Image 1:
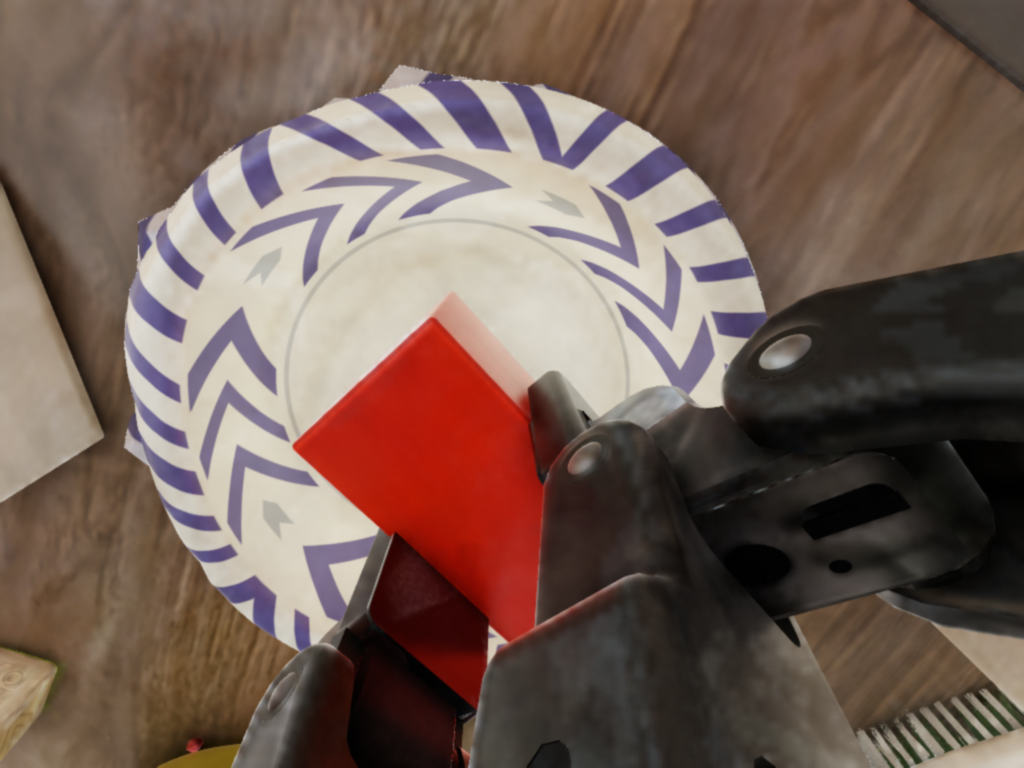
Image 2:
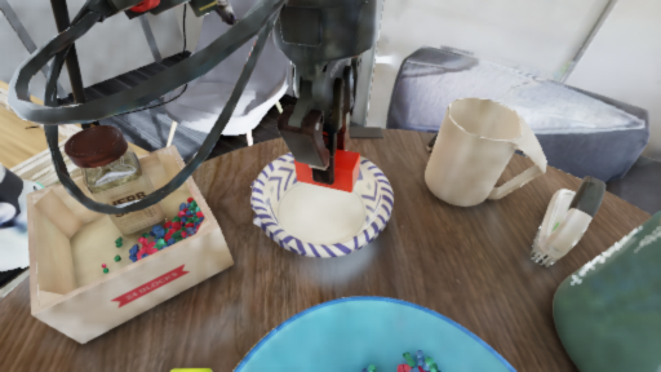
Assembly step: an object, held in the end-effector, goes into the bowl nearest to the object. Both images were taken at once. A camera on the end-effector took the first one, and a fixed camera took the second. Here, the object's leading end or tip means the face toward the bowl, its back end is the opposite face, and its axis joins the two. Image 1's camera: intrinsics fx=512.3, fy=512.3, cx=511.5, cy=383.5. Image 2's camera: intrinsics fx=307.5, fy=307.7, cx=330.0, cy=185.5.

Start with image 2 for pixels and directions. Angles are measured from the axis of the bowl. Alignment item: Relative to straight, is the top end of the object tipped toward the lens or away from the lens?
The top end is tipped 2° away from the lens.
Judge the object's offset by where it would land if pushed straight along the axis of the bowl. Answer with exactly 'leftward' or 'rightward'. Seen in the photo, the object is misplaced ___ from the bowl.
rightward
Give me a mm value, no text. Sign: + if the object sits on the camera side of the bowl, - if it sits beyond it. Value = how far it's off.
-9.6
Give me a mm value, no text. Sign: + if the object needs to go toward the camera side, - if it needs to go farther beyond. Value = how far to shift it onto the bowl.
9.6
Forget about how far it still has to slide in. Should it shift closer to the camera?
Yes
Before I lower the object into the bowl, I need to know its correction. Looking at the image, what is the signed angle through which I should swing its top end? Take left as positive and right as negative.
-3°
